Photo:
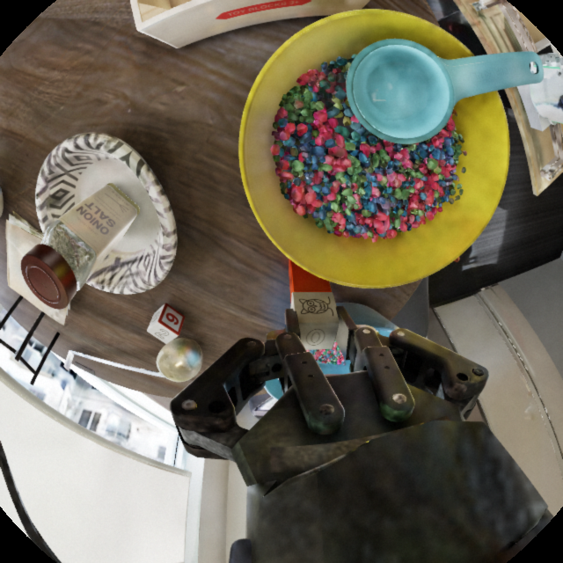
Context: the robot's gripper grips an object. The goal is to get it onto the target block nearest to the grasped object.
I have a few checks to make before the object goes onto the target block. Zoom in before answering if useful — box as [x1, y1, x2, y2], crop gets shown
[270, 250, 370, 350]
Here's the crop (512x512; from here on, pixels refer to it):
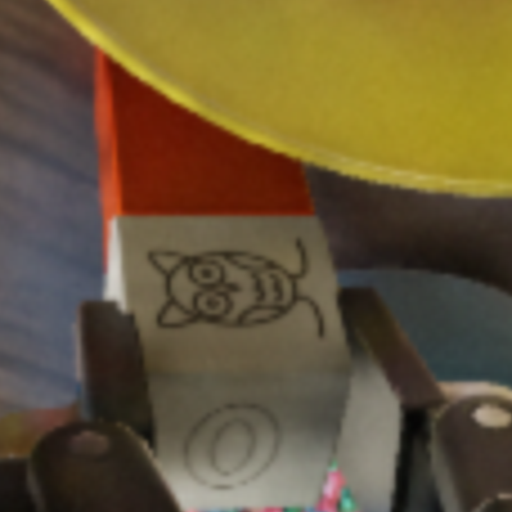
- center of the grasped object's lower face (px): (205, 288)
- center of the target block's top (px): (210, 287)
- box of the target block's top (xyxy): [111, 212, 317, 354]
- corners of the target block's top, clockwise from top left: (116, 216), (317, 212), (292, 349), (111, 354)
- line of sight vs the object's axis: 45.8°
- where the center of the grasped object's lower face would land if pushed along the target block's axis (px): (204, 279)
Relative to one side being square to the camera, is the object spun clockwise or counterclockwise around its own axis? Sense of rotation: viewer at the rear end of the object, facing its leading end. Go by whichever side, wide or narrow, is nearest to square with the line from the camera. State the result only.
clockwise
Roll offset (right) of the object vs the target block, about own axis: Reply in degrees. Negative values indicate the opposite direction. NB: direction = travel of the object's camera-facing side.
+1.9
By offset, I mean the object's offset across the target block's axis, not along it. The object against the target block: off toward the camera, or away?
toward the camera
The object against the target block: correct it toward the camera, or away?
away
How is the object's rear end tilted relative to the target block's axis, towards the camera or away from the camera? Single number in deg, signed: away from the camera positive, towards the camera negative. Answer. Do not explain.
+0.3
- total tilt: 0.8°
